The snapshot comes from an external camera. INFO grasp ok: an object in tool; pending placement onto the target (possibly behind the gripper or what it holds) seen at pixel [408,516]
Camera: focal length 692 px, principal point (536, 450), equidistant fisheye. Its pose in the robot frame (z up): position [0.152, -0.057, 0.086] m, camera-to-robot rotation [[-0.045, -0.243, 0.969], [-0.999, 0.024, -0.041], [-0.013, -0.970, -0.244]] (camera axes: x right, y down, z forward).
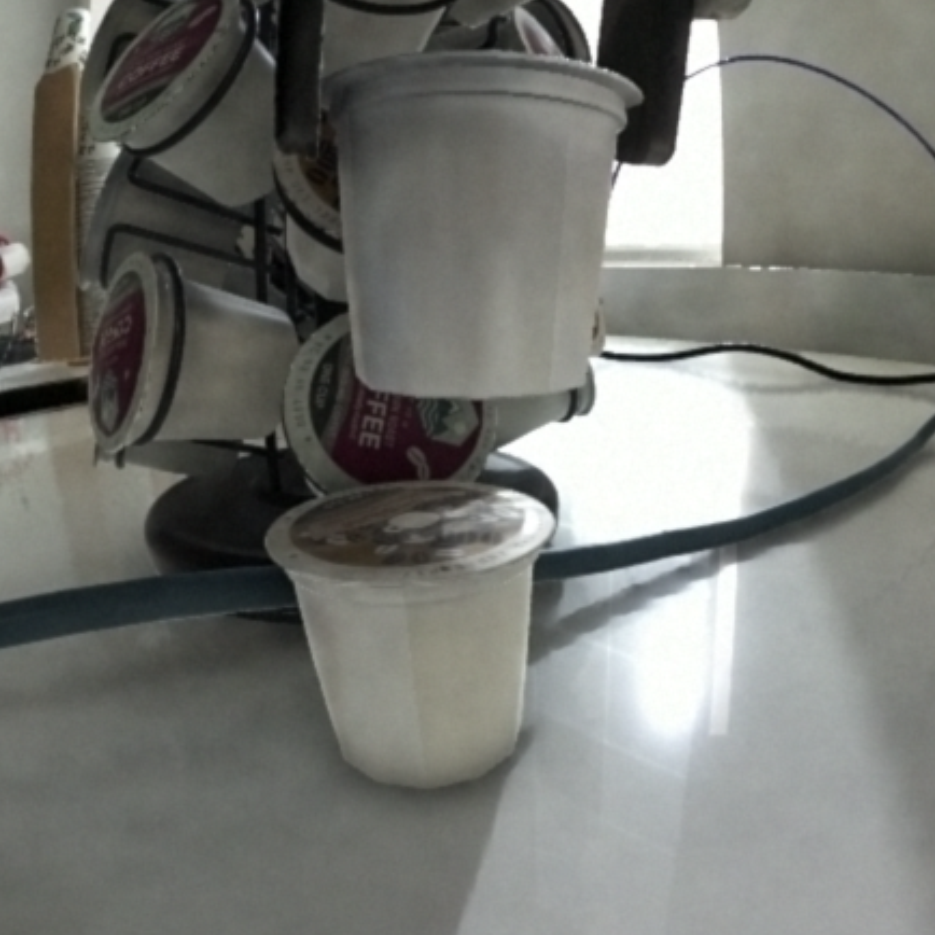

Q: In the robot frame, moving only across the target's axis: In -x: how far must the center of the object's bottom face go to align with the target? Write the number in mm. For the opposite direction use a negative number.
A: -3
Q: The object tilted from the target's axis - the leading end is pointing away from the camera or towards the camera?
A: away
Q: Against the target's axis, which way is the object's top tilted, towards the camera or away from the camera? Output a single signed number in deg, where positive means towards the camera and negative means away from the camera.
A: 2
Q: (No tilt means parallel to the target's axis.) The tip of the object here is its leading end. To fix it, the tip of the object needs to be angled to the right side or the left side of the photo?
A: It needs to be angled to the right side.
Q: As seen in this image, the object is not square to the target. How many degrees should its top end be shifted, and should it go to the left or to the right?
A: 2 degrees, to the left
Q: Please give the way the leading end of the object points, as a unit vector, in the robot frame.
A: [0.03, 0.04, -1.00]
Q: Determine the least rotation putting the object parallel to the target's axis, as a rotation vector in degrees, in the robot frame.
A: [-2, 2, 0]
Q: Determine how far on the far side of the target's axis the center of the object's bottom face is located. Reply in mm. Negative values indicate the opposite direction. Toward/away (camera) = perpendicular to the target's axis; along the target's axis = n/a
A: -5
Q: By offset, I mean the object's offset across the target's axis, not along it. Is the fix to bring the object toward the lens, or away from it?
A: Away from the lens, 5 mm.
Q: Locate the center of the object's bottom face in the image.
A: (473, 377)
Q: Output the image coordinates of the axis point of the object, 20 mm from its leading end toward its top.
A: (474, 251)
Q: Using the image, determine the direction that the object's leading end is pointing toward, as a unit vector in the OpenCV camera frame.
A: [-0.02, 0.96, 0.28]
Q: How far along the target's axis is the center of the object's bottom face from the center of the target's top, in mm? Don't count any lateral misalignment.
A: 24 mm
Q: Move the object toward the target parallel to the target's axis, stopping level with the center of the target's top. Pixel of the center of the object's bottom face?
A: (478, 522)
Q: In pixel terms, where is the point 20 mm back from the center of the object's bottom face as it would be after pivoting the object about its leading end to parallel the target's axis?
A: (469, 251)
